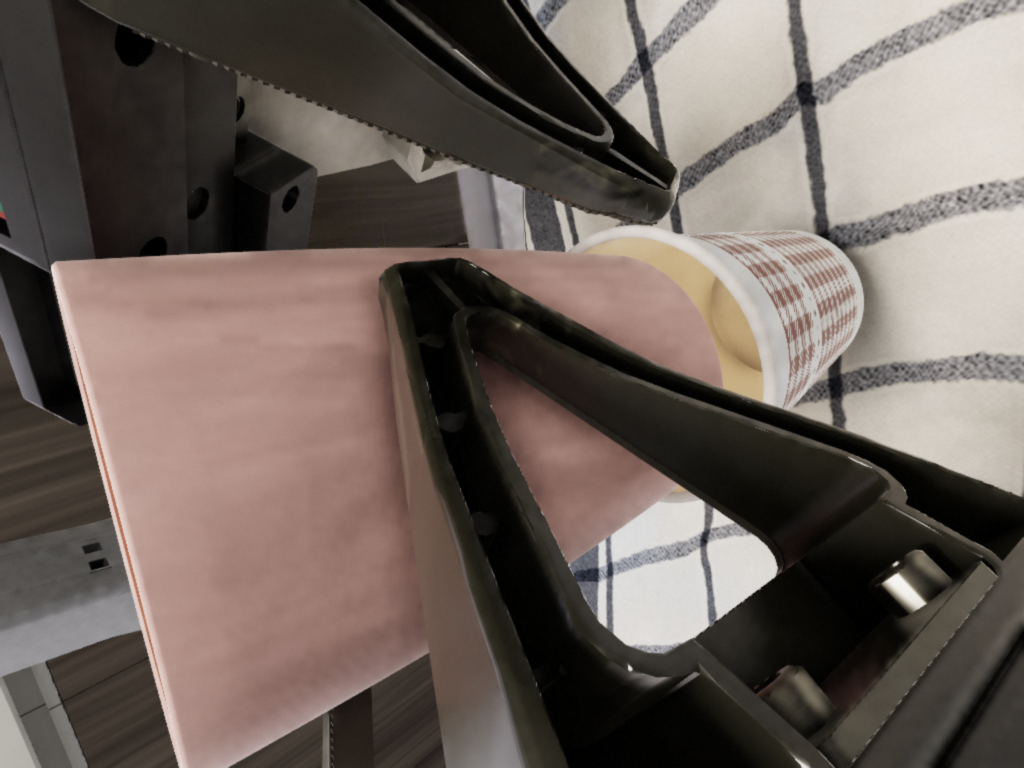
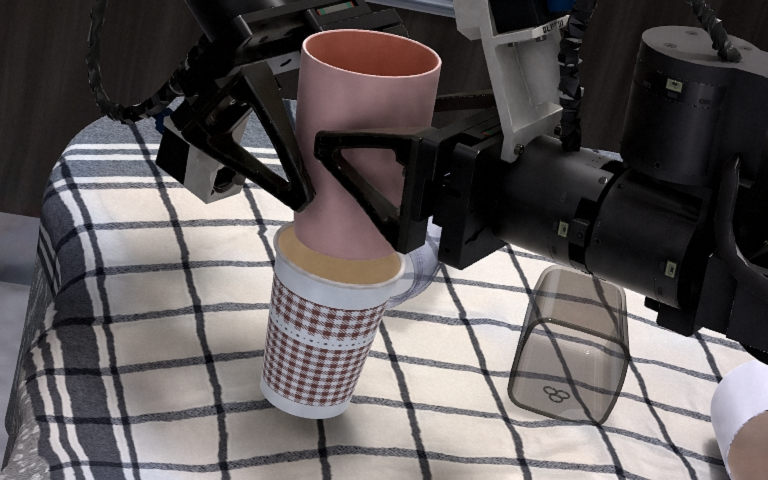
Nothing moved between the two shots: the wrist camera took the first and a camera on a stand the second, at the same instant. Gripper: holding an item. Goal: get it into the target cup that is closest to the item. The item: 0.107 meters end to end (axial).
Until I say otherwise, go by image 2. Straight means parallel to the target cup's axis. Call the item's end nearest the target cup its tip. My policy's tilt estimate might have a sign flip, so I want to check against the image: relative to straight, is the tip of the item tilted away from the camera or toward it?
The tip is tilted toward the camera.
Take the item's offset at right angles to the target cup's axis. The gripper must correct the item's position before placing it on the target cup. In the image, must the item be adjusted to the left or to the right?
To the left
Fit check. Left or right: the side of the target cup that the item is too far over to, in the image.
Right
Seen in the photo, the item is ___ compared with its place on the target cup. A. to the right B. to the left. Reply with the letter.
A
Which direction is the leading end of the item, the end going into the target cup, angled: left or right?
right
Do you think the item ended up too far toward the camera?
No
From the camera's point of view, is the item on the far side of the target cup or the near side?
The far side
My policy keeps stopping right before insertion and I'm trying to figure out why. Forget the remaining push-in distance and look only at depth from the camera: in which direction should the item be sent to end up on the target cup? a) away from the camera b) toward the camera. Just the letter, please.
b
